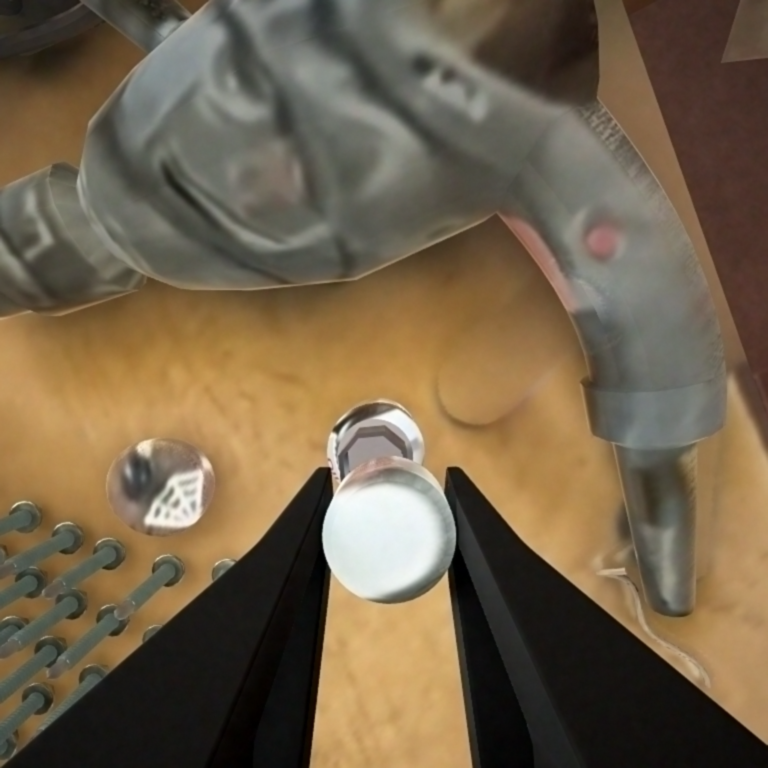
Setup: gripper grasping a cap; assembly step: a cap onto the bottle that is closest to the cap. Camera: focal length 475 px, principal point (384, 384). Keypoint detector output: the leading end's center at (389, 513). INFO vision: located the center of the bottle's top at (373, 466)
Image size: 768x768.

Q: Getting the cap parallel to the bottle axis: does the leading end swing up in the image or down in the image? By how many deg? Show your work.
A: Leading end at (389, 513)
20 mm back along its center line: (388, 538)
If it were straight, that would be at (390, 544)
The difference has a component of 6.4 px up in the image
At about 5.2 px/mm, that's 6.4 / 5.2 = 1.2 mm
Its rear end leans asin(1.2 / 20) = 3° that way, so its leading end points down in the image
So: up, 3 deg

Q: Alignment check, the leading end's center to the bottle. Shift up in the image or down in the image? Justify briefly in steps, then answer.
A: Leading end at (389, 513), bottle at (373, 466)
Gap along the axis ≈ 28.9 mm
Pushed straight on, it lands at (389, 485)
Its miss has a component of 18.3 px down in the image
Scale that way ≈ 3.39 px/mm
Offset = 18.3 / 3.39 = 5.4 mm
So: up

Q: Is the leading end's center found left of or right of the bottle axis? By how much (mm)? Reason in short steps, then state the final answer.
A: Leading end at (389, 513), bottle at (373, 466)
Gap along the axis ≈ 28.9 mm
Pushed straight on, it lands at (389, 485)
Its miss has a component of 15.5 px right
Scale that way ≈ 3.4 px/mm
Offset = 15.5 / 3.4 = 4.6 mm
So: right, 4.6 mm

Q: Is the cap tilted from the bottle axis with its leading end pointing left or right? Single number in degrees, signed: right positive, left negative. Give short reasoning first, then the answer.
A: Leading end at (389, 513)
20 mm back along its center line: (388, 538)
If it were straight, that would be at (390, 544)
The difference has a component of 1.3 px left
At about 5.23 px/mm, that's 1.3 / 5.23 = 0.2 mm
Its rear end leans asin(0.2 / 20) = 1° that way, so its leading end points right
So: 1

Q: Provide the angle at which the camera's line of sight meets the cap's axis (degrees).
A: 13 deg

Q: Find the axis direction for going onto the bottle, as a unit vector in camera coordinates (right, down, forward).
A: [0.01, -0.02, 1.00]

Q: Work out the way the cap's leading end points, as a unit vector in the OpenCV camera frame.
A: [0.02, 0.04, 1.00]

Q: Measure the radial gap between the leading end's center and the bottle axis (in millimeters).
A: 7.1 mm
